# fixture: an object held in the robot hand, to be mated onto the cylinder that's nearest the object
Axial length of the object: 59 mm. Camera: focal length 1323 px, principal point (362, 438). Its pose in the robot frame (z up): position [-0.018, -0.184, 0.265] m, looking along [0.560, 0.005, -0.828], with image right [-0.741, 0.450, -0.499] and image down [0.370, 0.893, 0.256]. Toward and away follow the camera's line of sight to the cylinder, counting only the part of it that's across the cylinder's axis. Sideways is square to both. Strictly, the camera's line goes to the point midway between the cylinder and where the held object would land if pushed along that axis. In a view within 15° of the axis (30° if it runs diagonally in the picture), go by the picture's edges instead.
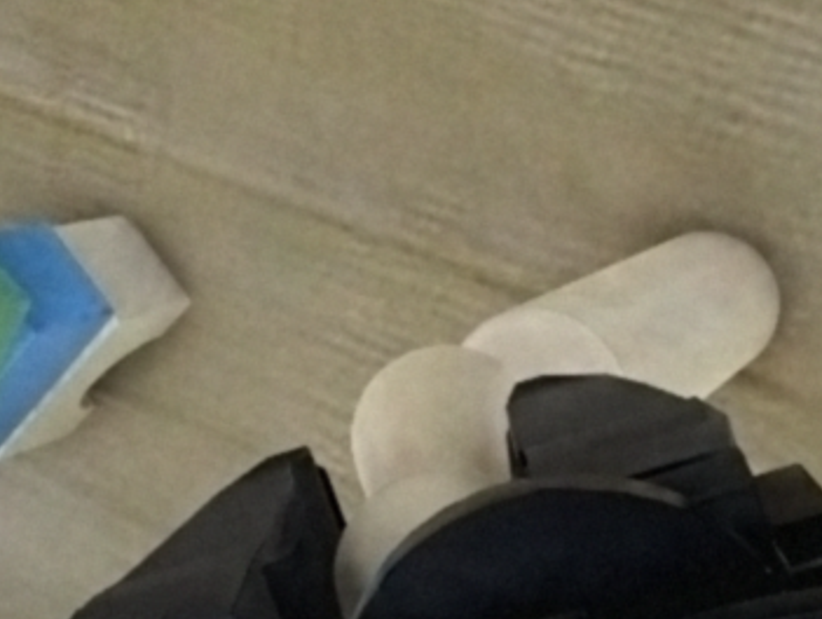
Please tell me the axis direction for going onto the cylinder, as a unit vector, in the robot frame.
[0.00, 0.00, -1.00]

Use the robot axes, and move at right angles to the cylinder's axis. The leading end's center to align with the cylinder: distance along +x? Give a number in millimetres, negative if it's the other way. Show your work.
Move down in the image ≈ 2.7 mm, along [-0.08, 1.00, 0.00]
Move farther from the camera ≈ 2.3 mm, along [1.00, 0.08, 0.00]
x: 2.7 × -0.08 + 2.3 × 1.0 = 2.1 mm
=> 2.1

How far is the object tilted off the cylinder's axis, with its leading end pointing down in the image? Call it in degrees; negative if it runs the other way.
-14

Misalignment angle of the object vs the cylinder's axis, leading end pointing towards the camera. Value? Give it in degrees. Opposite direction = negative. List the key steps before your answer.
Leading end at (446, 436)
20 mm back along its center line: (445, 483)
If it were straight, that would be at (368, 480)
The difference has a component of 54.6 px closer to the camera
At about 7.29 px/mm, that's 54.6 / 7.29 = 7.5 mm
Its back end leans asin(7.5 / 20) = 22° that way, so its leading end points farther from the camera
=> -22

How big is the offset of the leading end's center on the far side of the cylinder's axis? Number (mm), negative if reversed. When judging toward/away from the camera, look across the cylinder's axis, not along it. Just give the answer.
-2.3

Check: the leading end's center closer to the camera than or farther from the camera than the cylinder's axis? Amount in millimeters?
closer, 2.3 mm

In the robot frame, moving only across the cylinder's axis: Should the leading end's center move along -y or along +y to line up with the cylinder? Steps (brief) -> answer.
Move down in the image ≈ 2.7 mm, along [-0.08, 1.00, 0.00]
Move farther from the camera ≈ 2.3 mm, along [1.00, 0.08, 0.00]
y: 2.7 × 1.0 + 2.3 × 0.08 = 2.9 mm
=> +y

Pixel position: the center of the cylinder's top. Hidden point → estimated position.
(531, 408)

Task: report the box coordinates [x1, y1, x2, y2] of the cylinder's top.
[443, 311, 626, 503]

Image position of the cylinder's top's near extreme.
(612, 361)

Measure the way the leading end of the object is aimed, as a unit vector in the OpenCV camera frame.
[0.06, -0.27, 0.96]

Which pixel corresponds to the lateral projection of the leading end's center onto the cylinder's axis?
(443, 462)

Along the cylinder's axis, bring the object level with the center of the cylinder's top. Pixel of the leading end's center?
(534, 385)

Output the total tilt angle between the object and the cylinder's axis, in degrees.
26 degrees
